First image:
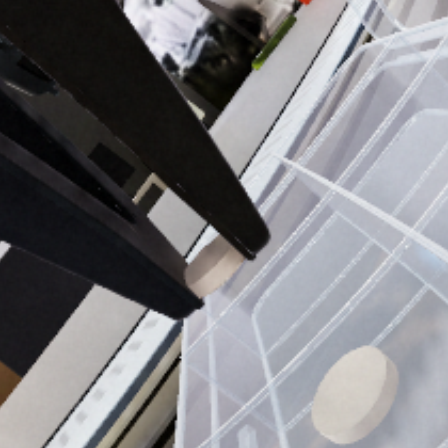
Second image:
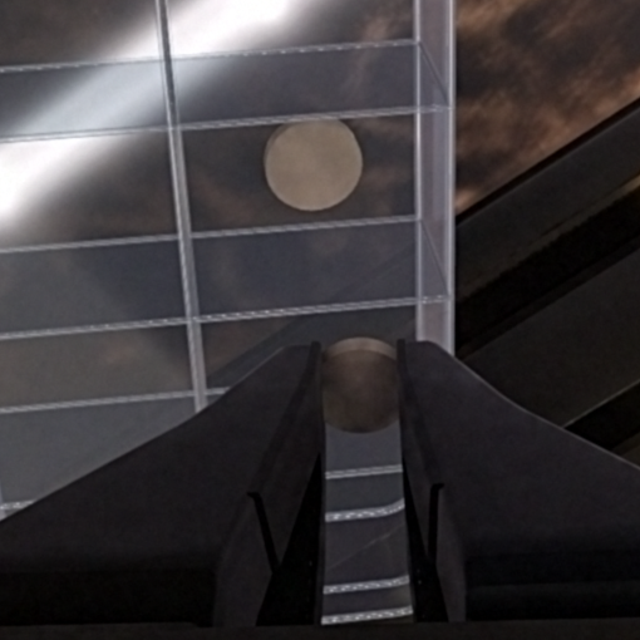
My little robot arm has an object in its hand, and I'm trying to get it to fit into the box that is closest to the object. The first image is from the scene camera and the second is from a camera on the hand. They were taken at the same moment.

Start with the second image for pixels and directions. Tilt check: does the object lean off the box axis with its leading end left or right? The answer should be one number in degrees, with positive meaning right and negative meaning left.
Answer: 5.8
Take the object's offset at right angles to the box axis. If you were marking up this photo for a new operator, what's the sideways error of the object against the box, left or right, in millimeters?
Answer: Right, 4.6 mm
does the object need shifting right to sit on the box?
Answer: no
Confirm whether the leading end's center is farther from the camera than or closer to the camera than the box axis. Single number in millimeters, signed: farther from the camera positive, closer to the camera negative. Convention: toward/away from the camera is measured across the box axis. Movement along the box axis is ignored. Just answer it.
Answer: -3.0
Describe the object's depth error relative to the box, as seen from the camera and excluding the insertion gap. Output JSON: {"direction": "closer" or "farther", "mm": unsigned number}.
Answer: {"direction": "closer", "mm": 3.0}
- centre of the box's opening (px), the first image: (248, 252)
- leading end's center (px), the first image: (226, 274)
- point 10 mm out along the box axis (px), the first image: (198, 210)
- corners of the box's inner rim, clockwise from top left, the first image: (295, 168), (331, 188), (184, 355), (186, 296)
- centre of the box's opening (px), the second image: (325, 395)
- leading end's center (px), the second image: (360, 373)
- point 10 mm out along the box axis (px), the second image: (333, 447)
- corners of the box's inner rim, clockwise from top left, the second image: (192, 323), (447, 300), (447, 461), (209, 484)
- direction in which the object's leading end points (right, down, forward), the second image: [-0.01, -0.44, 0.90]
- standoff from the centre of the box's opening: 1.2 mm
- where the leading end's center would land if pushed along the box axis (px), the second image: (359, 368)
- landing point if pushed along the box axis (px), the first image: (231, 279)
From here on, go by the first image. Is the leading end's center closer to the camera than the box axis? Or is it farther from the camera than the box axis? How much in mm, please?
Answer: 2.8 mm closer
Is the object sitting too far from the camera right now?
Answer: No
